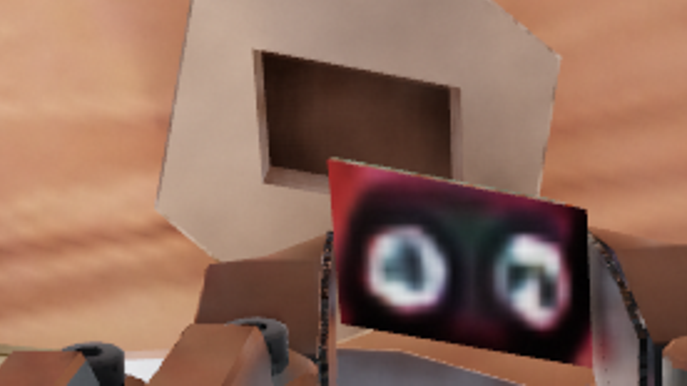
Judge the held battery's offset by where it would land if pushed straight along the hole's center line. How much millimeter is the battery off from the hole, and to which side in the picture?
10.2 mm to the right

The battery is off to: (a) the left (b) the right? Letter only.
b

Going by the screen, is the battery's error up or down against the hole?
The error is down on the screen.

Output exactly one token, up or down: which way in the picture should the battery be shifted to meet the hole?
up

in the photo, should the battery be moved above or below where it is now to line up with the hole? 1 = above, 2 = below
1

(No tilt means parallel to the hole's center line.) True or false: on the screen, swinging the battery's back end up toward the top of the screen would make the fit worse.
True

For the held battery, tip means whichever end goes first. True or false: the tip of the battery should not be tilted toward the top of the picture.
False

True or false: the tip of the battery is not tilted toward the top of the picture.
True
